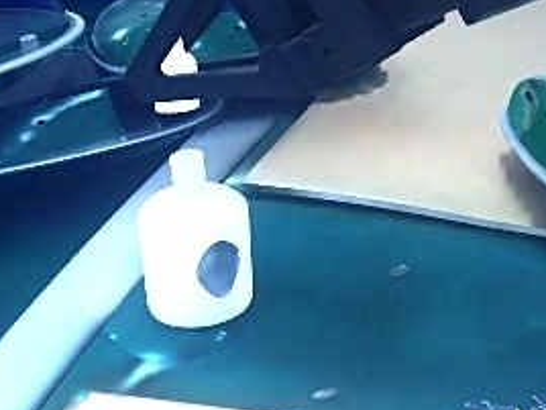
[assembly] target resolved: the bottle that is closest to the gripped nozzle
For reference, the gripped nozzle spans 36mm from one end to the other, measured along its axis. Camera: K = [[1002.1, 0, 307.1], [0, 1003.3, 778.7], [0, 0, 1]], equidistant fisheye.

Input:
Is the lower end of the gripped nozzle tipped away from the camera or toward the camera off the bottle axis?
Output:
Toward
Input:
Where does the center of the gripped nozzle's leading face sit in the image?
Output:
[177, 107]
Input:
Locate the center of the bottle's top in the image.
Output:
[186, 155]
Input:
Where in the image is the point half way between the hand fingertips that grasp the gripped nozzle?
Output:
[144, 83]
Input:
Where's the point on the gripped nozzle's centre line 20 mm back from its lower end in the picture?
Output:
[172, 59]
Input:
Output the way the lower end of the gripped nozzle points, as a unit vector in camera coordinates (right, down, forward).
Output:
[0.02, 0.59, 0.81]
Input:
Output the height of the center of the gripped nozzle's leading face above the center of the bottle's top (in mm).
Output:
22.4 mm
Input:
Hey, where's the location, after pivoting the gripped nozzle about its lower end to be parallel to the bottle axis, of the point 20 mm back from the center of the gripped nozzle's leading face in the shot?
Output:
[171, 60]
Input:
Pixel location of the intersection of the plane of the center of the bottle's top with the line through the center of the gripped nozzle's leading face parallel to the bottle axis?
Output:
[183, 157]
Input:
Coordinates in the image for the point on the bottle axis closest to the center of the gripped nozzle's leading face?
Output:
[180, 105]
